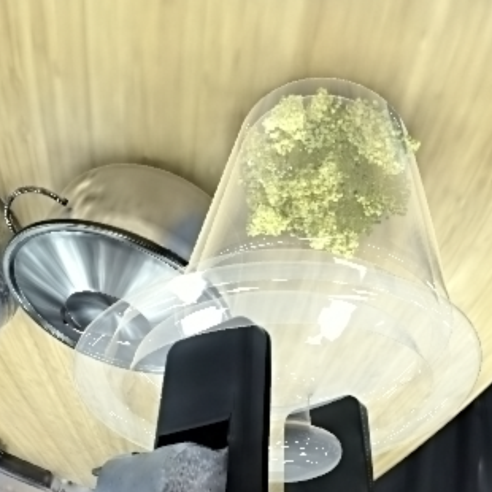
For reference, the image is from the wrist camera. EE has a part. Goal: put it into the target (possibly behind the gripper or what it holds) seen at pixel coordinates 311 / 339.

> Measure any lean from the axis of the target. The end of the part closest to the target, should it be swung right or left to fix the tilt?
It should be swung right.

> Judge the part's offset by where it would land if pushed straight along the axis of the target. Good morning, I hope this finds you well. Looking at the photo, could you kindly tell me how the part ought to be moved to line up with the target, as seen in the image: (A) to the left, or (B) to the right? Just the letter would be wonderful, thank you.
B

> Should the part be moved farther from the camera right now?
Yes

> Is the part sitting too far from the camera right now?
No

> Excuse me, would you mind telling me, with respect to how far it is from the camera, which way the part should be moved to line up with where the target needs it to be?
Farther from the camera
